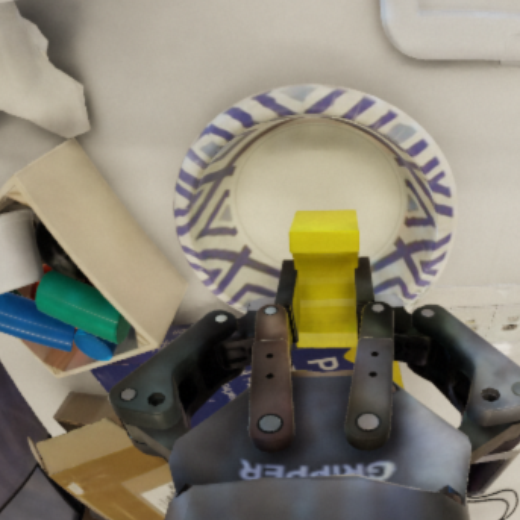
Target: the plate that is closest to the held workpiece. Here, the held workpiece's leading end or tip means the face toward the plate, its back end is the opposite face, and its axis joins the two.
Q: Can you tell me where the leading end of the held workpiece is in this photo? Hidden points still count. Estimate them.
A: [327, 266]

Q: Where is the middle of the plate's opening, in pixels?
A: [313, 237]

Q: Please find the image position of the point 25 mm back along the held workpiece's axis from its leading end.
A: [326, 290]

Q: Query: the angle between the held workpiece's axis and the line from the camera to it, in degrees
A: 26 degrees

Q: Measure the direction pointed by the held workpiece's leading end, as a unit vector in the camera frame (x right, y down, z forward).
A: [0.08, -0.23, 0.97]

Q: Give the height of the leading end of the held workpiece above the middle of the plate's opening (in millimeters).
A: 10.5 mm

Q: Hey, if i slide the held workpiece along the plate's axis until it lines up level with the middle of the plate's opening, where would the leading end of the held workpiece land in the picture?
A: [328, 254]

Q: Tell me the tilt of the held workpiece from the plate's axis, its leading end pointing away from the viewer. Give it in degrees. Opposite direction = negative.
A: 10

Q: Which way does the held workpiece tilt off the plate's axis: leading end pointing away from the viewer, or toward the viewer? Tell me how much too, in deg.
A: away, 10 degrees

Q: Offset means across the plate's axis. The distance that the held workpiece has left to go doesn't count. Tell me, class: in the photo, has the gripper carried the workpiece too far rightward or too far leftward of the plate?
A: It has carried it too far rightward.

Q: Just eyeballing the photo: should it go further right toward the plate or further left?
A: It should go further left.

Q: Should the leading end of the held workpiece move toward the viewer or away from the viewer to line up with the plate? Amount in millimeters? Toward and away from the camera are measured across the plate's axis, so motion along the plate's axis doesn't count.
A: toward, 10.2 mm

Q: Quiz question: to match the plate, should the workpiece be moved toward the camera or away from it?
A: Toward it

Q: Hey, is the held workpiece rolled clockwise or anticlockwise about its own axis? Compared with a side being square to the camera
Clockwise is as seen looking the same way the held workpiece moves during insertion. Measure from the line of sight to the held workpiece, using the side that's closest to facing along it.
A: anticlockwise

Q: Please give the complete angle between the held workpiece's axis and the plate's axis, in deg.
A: 10 degrees
